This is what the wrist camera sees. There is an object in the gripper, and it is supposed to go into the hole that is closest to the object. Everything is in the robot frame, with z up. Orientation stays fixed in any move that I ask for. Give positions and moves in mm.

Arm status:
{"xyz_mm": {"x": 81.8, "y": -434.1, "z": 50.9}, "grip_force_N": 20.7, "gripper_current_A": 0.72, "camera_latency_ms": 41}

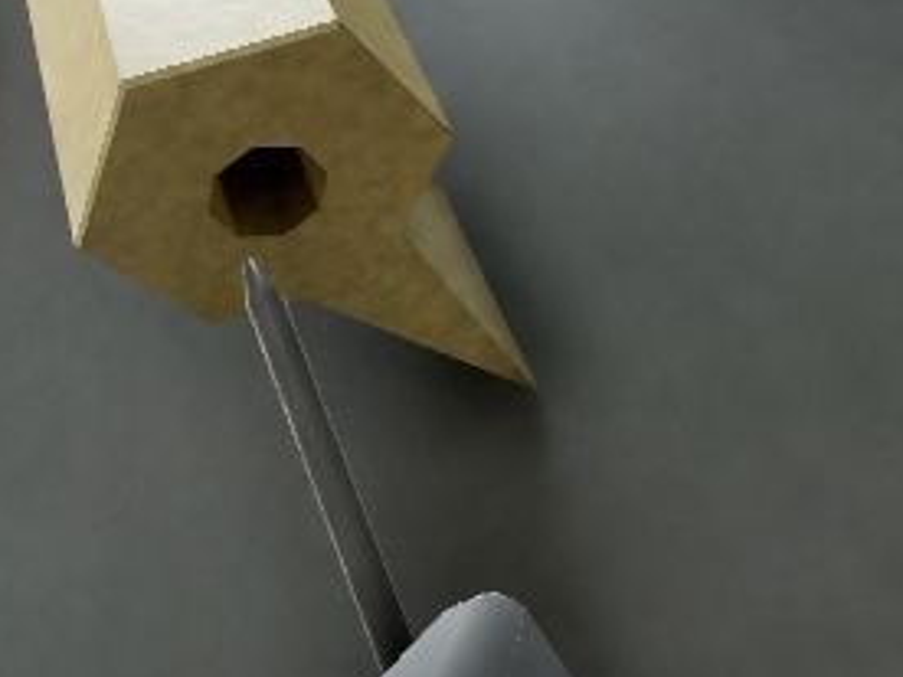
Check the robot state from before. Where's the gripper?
{"x": 81.8, "y": -434.1, "z": 50.9}
